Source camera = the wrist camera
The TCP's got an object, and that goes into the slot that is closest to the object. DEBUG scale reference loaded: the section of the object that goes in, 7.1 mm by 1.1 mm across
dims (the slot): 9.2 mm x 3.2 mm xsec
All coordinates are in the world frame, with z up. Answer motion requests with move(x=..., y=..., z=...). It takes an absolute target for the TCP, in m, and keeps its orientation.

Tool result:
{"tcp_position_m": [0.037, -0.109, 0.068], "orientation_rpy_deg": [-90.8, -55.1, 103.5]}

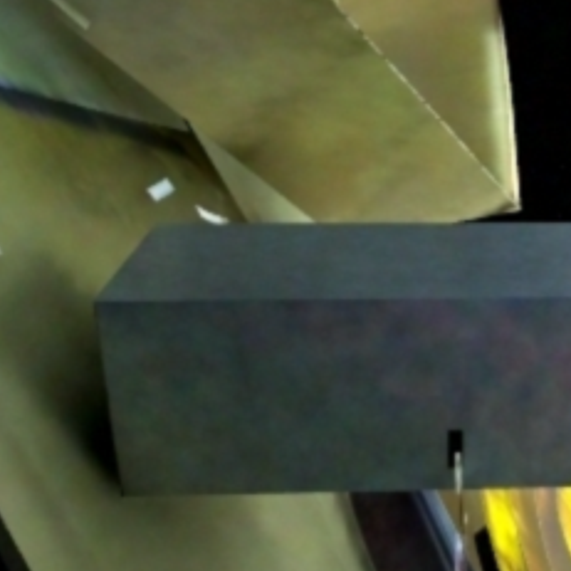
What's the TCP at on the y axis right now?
-0.109 m
